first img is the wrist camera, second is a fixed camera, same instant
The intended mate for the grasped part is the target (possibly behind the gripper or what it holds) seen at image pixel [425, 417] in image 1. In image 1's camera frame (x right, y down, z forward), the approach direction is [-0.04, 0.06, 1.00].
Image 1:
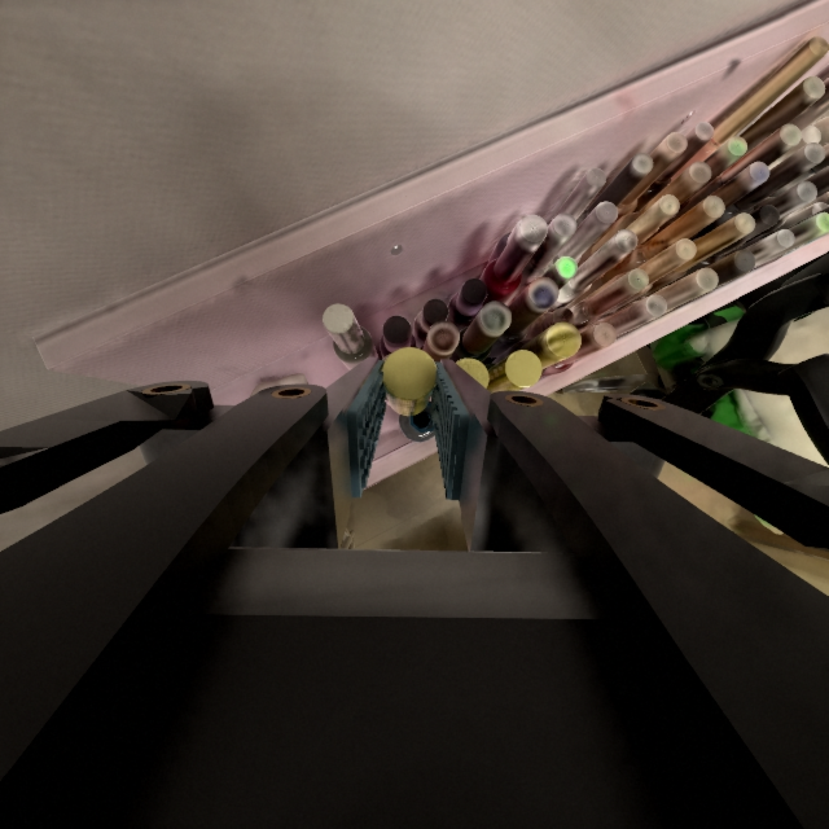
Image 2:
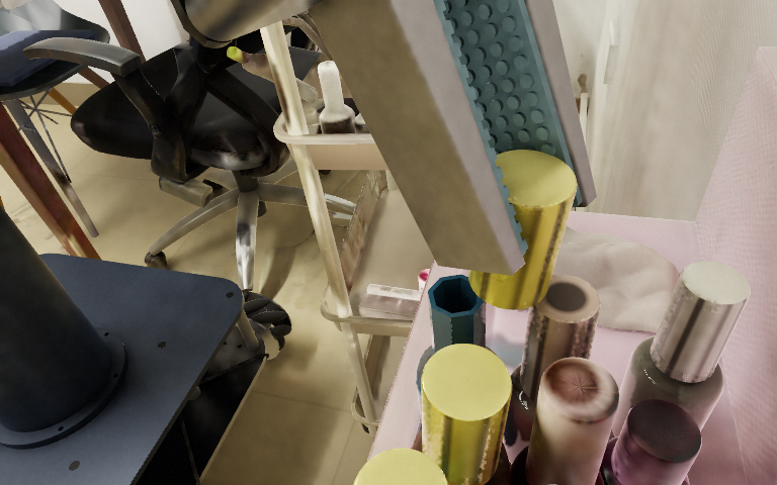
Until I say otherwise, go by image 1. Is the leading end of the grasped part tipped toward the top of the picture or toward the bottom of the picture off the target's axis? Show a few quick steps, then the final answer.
Leading end at (408, 395)
30 mm back along its center line: (409, 377)
If it were straight, that would be at (410, 384)
The difference has a component of 7.9 px toward the top of the picture
At about 2.58 px/mm, that's 7.9 / 2.58 = 3.1 mm
Its tail end leans asin(3.1 / 30) = 6° that way, so its leading end points toward the bottom of the picture
=> Down
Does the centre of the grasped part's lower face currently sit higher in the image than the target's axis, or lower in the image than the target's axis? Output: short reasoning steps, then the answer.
Leading end at (408, 395), target at (425, 417)
Gap along the axis ≈ 5.8 mm
Pushed straight on, it lands at (408, 396)
Its miss has a component of 20.7 px toward the top of the picture
Scale that way ≈ 1.93 px/mm
Offset = 20.7 / 1.93 = 10.7 mm
=> Higher
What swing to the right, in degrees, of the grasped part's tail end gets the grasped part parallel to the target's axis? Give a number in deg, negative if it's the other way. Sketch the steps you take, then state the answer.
Leading end at (408, 395)
30 mm back along its center line: (409, 377)
If it were straight, that would be at (410, 384)
The difference has a component of 0.6 px to the left
At about 2.61 px/mm, that's 0.6 / 2.61 = 0.2 mm
Its tail end leans asin(0.2 / 30) = 0° that way
=> 0
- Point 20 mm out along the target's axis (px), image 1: (428, 415)
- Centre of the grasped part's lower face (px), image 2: (507, 279)
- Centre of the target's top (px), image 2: (456, 294)
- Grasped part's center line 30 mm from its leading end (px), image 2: (525, 193)
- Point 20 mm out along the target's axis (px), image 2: (454, 241)
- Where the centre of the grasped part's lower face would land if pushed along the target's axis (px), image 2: (507, 294)
